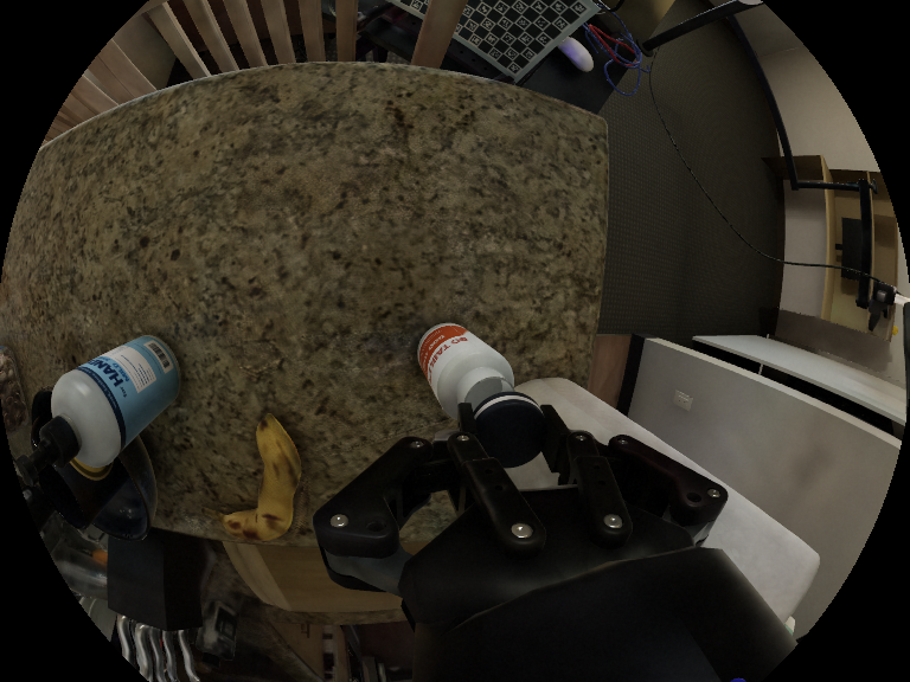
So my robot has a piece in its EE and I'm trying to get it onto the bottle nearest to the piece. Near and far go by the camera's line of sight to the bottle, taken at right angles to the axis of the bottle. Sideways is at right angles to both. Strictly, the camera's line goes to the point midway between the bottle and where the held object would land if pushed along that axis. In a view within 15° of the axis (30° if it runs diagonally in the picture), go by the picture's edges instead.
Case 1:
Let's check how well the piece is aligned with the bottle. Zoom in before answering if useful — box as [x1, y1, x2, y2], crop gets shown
[450, 370, 580, 500]
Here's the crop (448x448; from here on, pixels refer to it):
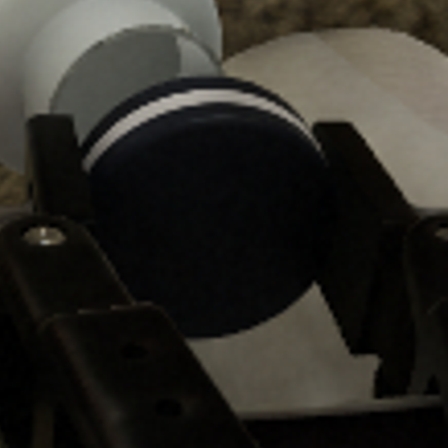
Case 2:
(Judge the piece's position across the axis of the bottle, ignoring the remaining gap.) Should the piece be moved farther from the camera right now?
No
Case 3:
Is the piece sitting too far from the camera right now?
Yes
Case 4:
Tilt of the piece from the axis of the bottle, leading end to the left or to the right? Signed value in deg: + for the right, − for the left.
12
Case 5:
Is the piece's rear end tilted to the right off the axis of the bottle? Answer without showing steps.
No
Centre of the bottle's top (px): (139, 114)
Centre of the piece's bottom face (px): (195, 188)
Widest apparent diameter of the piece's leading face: 256 px
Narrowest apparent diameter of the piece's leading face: 211 px
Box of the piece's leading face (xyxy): [67, 73, 319, 290]
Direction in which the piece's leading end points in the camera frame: [-0.01, -0.27, 0.96]
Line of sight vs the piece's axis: 32 degrees
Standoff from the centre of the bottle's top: 14 mm
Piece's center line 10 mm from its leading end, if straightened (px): (222, 220)
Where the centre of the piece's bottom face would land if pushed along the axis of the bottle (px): (161, 149)
